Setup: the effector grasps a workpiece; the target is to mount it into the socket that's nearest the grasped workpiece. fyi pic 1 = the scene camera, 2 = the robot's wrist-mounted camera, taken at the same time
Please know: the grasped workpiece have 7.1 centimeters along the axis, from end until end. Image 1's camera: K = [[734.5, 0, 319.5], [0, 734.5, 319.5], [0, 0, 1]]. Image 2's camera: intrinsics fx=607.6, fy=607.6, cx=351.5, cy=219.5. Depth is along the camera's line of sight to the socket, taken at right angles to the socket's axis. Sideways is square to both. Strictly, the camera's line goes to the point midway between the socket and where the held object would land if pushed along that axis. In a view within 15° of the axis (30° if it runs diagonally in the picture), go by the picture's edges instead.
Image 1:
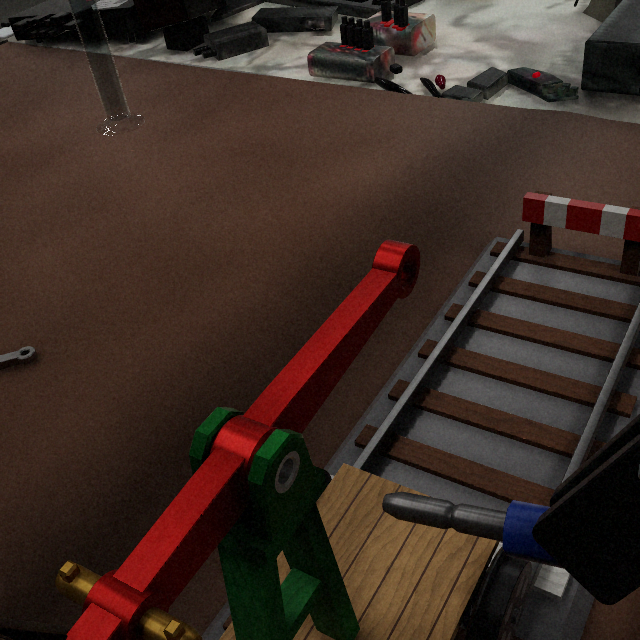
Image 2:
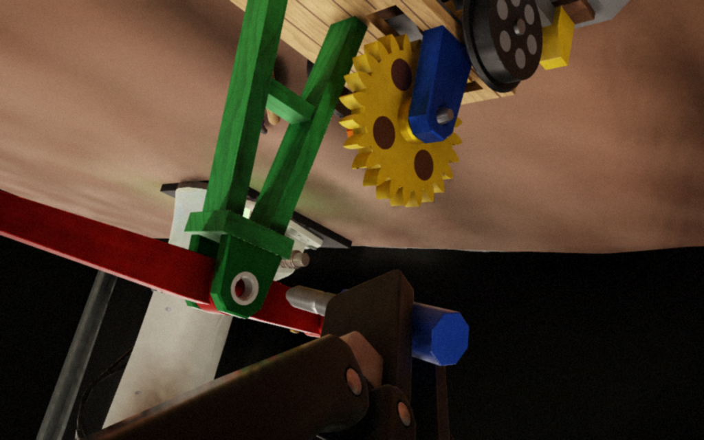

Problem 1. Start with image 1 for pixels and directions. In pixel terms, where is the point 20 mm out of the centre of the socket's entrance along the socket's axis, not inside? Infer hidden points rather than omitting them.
(350, 498)

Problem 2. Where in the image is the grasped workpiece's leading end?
(385, 502)

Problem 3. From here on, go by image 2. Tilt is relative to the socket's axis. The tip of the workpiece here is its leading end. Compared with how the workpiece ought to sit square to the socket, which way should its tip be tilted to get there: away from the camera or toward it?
Toward it

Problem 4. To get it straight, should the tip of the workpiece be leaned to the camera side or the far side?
Lean it 8° to the camera side.

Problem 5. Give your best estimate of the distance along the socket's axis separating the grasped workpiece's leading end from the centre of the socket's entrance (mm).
29.3 mm

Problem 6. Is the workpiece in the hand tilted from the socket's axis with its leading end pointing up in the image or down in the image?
Up

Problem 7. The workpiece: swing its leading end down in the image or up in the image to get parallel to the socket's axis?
Down

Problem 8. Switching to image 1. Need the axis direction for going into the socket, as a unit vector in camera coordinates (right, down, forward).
[-0.85, -0.24, 0.47]

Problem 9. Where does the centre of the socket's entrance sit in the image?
(287, 472)

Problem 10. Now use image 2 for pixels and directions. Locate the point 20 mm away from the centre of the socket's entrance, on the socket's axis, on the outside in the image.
(279, 291)

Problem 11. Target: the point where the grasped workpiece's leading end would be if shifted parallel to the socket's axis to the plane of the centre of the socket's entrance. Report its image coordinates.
(239, 289)

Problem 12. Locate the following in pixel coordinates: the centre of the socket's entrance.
(244, 288)

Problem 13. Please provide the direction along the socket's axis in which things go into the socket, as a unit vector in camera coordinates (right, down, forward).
[-0.71, 0.03, 0.71]

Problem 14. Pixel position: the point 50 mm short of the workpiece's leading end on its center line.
(390, 322)

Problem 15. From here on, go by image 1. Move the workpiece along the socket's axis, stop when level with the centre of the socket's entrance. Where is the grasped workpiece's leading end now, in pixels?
(290, 464)

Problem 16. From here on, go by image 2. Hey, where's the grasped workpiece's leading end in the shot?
(291, 294)

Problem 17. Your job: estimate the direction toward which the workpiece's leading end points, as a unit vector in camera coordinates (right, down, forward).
[-0.59, -0.04, 0.81]
